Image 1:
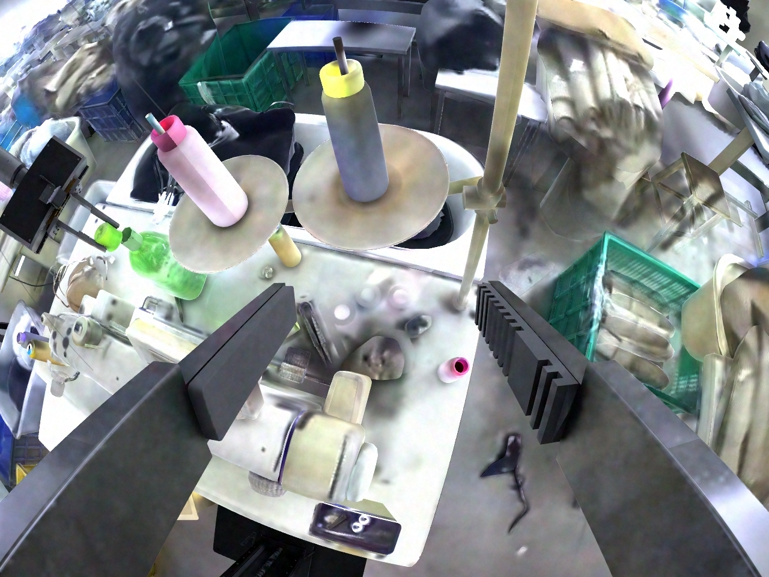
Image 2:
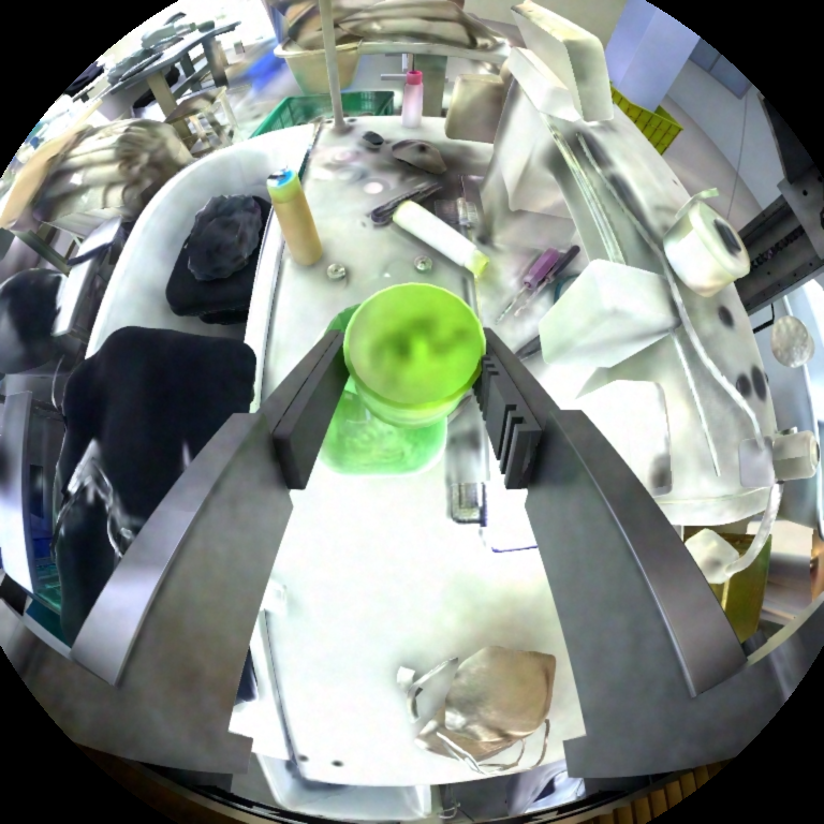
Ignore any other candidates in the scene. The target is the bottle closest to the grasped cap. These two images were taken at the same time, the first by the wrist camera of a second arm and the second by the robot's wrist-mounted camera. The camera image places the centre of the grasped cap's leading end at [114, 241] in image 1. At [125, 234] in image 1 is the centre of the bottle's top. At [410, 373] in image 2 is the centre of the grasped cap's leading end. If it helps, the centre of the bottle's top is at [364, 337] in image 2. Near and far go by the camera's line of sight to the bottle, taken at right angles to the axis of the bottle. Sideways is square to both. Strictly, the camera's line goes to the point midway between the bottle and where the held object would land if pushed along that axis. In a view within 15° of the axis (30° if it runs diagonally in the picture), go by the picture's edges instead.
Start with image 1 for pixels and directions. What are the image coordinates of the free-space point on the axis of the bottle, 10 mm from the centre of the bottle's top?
[121, 231]

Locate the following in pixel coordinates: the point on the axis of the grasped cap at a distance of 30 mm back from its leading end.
[103, 231]

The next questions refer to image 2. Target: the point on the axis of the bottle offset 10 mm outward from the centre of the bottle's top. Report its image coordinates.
[361, 324]

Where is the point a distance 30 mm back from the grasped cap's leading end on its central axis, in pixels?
[407, 337]

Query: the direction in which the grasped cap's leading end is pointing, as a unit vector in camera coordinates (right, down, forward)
[0.02, 0.17, 0.99]

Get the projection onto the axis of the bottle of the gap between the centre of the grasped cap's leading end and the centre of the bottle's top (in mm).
3.9 mm

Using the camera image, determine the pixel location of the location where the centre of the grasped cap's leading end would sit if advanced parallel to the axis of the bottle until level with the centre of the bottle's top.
[409, 376]

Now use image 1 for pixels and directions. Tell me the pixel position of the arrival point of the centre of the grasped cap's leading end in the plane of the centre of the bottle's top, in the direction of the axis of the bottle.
[116, 242]

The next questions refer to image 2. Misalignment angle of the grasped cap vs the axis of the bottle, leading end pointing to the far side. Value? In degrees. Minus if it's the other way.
1

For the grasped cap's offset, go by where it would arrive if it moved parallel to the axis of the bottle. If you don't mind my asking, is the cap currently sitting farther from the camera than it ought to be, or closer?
closer

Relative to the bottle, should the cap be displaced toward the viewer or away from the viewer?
Away from the viewer

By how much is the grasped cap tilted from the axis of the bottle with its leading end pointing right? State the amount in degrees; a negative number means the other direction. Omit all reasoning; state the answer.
4

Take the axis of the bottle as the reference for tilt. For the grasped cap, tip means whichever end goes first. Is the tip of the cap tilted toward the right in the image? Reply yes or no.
yes

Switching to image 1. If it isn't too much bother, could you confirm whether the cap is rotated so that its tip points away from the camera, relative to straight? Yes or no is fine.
No

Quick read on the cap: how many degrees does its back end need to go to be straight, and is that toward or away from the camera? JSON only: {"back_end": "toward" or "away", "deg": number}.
{"back_end": "toward", "deg": 2}

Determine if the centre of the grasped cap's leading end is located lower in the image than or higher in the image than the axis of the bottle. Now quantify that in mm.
lower, 18.4 mm

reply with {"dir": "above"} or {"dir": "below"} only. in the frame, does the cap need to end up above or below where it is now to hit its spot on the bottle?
{"dir": "above"}
